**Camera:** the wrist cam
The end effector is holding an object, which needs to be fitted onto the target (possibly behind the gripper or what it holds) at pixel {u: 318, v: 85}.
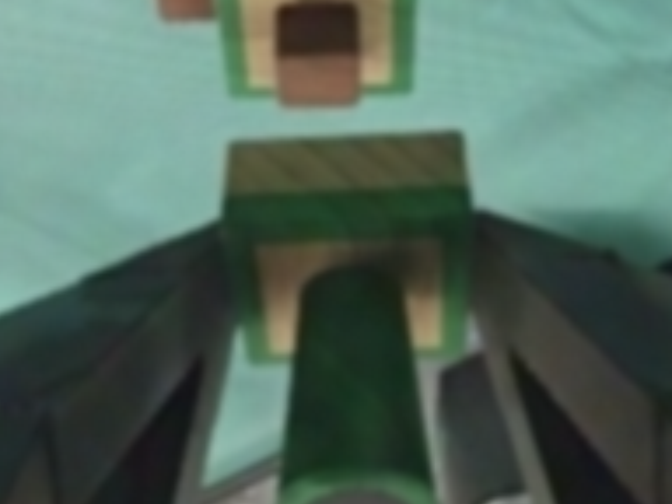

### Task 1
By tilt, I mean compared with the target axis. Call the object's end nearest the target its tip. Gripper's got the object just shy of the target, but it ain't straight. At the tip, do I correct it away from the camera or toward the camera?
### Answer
Toward

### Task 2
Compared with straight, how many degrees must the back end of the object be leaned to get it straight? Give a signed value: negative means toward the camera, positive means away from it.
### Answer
+4°

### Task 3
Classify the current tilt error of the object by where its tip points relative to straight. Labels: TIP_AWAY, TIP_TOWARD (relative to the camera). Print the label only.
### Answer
TIP_AWAY

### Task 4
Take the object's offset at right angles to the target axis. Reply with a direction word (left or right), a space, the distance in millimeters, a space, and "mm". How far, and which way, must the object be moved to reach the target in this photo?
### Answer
left 4.3 mm

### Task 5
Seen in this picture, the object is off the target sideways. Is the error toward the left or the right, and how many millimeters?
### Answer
Toward the right, 4.3 mm
